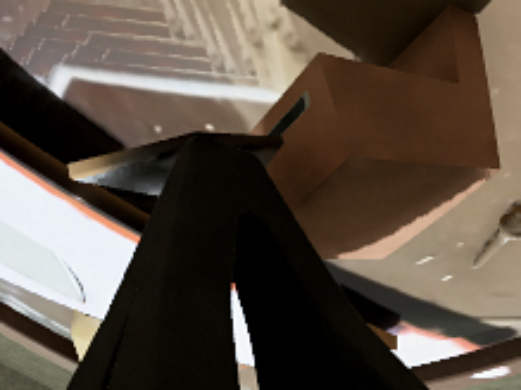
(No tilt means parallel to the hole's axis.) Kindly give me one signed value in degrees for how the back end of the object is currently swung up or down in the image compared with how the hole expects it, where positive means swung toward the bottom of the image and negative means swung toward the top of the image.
+10°
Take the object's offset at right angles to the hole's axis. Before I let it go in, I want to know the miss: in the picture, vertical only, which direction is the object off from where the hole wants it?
Down
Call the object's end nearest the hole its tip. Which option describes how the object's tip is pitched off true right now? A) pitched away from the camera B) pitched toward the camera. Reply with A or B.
A
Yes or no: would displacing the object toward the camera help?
No
